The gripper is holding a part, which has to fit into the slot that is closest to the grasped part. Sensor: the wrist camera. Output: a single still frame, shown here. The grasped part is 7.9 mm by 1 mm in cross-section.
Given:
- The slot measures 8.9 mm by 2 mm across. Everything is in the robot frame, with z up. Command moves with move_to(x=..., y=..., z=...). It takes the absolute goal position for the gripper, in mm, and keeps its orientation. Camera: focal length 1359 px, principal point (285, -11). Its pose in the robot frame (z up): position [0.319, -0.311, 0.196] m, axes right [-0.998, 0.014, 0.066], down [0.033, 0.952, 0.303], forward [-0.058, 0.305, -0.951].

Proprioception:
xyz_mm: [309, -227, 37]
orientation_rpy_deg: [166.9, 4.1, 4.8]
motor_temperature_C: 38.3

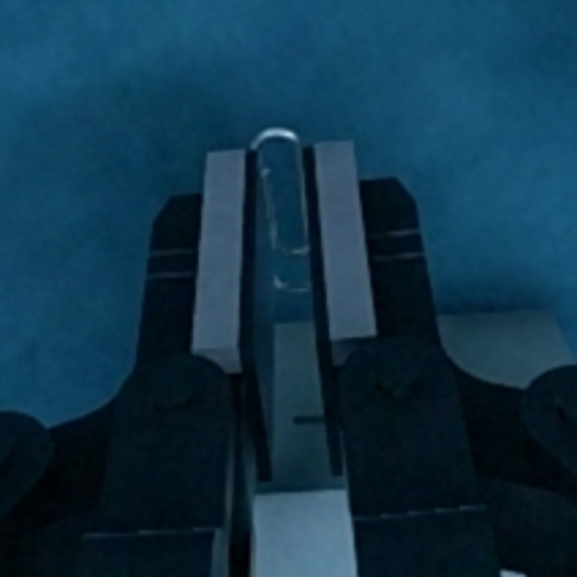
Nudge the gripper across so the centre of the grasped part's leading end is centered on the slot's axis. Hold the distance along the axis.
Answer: move_to(x=306, y=-227, z=37)
